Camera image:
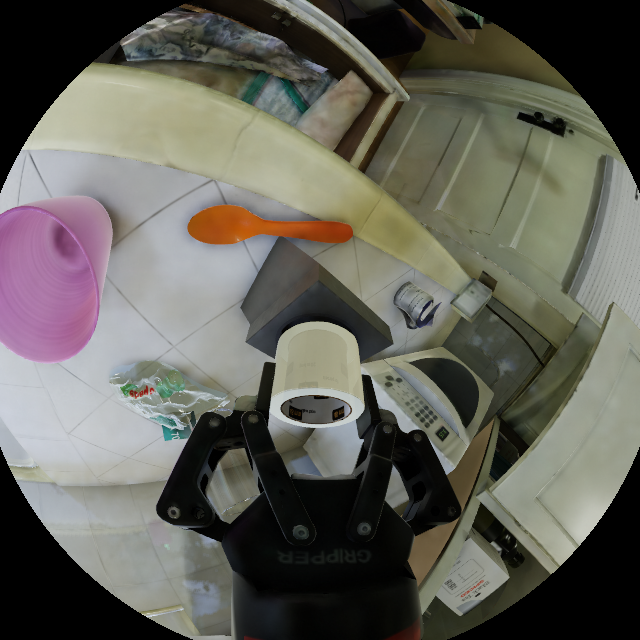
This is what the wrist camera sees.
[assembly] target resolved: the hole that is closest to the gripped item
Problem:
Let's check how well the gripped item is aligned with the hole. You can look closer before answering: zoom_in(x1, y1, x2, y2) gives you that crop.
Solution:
zoom_in(230, 260, 420, 450)
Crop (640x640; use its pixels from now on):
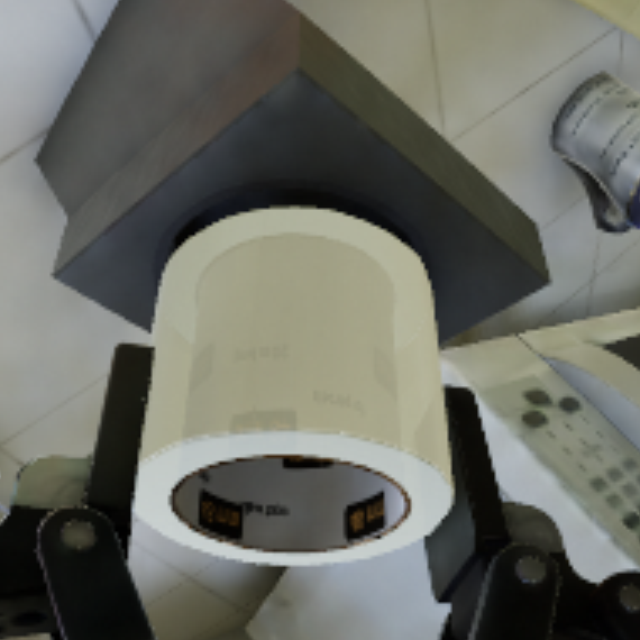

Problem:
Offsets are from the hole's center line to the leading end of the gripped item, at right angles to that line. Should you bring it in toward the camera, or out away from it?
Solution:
Out away from it

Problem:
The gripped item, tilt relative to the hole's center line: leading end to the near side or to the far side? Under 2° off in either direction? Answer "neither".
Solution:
neither

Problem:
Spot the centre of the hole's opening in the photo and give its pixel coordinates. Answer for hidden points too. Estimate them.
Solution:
(292, 282)

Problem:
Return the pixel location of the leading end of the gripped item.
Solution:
(295, 303)

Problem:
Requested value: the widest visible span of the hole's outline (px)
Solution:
255 px

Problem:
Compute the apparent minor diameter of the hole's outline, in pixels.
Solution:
166 px

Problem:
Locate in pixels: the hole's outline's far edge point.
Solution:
(290, 355)

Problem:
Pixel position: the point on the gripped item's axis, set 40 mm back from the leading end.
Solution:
(291, 471)

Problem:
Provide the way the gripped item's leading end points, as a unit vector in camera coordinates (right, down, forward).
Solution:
[0.01, -0.69, 0.72]

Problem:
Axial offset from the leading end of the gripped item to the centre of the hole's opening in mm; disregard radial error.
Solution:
13.4 mm

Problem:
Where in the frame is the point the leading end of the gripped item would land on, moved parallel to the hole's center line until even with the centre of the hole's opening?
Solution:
(296, 256)

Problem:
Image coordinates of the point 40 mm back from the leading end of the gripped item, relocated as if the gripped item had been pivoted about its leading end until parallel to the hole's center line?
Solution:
(291, 472)

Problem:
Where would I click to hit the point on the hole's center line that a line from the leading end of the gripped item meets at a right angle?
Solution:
(290, 328)

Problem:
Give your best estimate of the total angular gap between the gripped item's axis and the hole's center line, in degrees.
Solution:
0.5°
